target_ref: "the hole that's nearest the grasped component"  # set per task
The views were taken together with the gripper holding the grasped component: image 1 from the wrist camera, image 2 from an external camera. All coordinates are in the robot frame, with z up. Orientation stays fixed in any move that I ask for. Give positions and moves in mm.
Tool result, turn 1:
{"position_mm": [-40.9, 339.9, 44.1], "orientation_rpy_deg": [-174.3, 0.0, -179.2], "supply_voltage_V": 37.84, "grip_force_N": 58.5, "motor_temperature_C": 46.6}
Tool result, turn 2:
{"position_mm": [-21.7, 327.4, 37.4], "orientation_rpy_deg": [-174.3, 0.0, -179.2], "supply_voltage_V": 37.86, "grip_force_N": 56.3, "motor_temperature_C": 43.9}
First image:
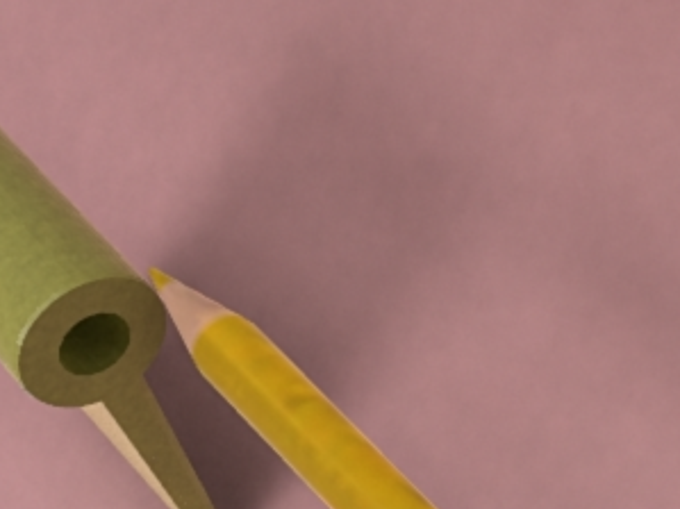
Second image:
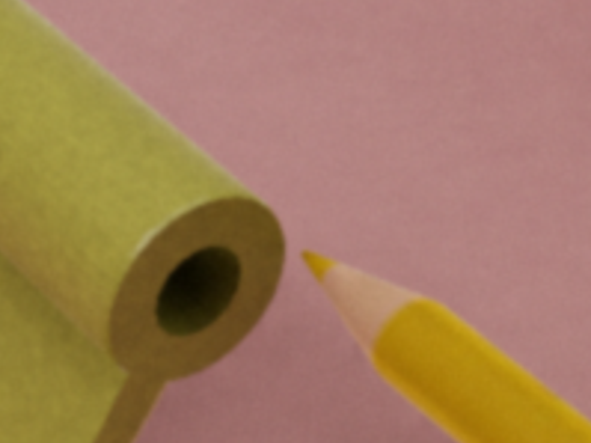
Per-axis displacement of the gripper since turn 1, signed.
[19.2, -12.5, -6.7]
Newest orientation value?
[-174.3, 0.0, -179.2]
